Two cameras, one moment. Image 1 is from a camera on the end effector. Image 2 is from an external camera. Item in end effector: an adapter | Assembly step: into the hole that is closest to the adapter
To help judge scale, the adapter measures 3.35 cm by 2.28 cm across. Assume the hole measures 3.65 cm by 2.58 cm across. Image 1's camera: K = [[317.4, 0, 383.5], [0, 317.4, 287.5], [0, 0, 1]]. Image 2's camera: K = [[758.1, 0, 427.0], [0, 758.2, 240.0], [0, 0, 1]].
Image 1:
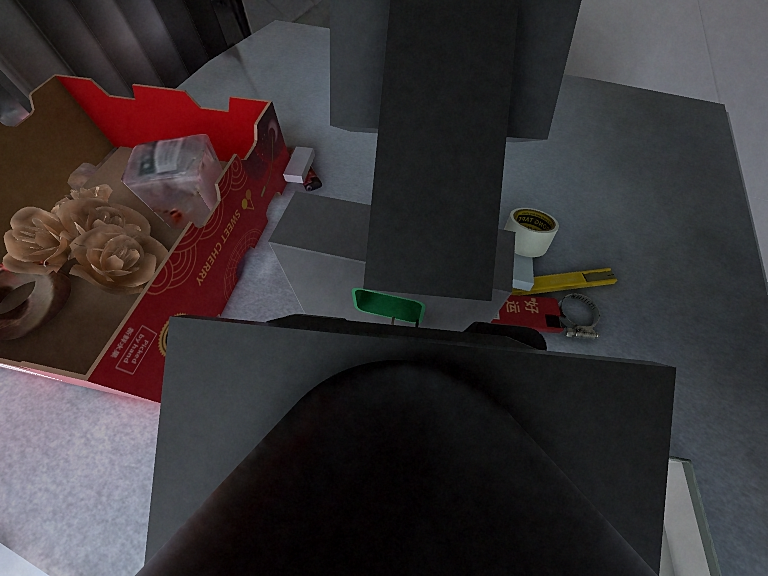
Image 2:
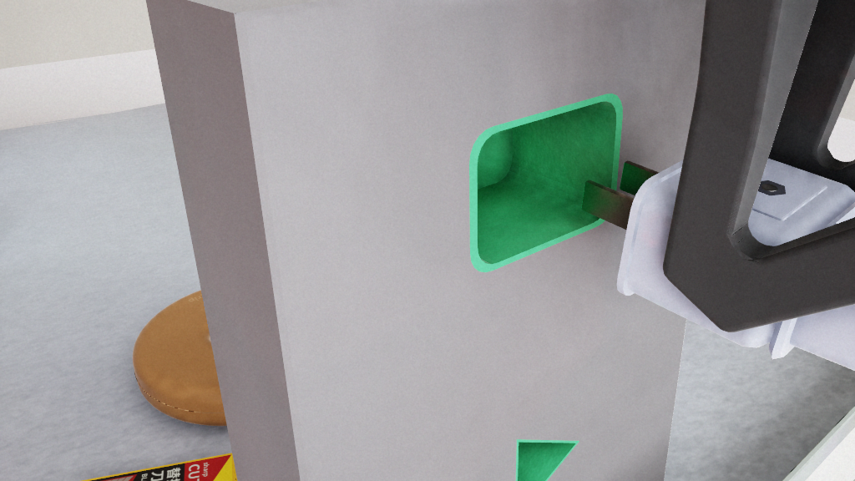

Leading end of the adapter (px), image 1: (405, 319)
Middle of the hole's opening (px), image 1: (387, 306)
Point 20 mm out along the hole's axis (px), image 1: (378, 340)
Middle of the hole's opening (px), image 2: (550, 181)
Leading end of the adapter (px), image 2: (604, 184)
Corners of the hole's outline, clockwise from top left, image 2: (477, 138), (618, 96), (608, 216), (477, 271)
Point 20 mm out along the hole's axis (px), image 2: (634, 214)
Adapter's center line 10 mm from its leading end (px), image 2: (648, 202)
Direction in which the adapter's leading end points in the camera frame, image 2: [-0.69, -0.39, 0.60]
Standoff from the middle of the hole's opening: 4.2 mm
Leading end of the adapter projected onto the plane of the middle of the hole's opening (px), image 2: (588, 178)
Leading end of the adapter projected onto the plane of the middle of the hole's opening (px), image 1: (407, 312)
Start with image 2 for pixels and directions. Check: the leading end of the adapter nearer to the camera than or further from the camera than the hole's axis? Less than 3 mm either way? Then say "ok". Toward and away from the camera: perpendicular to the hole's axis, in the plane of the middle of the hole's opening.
Further
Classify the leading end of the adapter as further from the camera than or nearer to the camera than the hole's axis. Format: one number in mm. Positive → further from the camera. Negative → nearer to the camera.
+10.7
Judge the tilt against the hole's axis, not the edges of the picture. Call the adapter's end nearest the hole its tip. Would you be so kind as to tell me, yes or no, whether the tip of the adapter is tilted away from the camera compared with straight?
No
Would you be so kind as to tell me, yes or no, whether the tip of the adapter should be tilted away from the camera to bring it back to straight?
Yes
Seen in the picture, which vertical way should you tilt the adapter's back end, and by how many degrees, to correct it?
Up, 2°
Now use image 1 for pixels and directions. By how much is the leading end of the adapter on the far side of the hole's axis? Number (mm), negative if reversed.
+1.5
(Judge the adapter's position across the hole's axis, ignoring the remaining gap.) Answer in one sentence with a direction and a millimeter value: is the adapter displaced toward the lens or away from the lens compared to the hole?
It is displaced 1.5 mm away from the lens.
